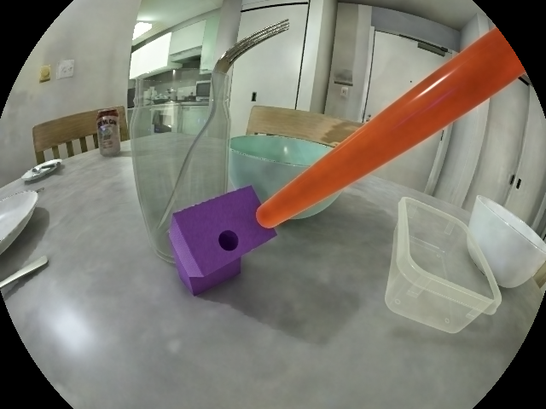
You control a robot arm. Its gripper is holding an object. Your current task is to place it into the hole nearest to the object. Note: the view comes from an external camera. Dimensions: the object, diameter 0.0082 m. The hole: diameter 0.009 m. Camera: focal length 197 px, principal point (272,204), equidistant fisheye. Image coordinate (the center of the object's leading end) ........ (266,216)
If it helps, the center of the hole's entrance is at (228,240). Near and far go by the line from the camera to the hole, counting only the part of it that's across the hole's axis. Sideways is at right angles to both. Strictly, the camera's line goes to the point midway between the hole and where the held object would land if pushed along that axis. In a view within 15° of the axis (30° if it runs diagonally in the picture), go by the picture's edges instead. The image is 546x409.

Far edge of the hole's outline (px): (237,235)
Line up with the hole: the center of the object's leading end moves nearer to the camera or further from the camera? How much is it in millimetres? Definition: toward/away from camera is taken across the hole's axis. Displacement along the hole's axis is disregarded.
6 mm nearer
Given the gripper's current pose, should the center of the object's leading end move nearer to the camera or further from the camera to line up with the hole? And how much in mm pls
6 mm nearer
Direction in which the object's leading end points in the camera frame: [-0.50, 0.36, 0.79]
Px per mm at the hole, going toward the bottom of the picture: 2.4
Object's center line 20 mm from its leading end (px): (303,192)
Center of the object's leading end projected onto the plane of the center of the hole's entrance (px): (239,232)
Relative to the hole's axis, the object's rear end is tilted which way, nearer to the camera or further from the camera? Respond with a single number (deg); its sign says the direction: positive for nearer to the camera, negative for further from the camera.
0
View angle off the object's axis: 34°
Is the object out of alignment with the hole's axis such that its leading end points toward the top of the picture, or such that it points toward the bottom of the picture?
Down
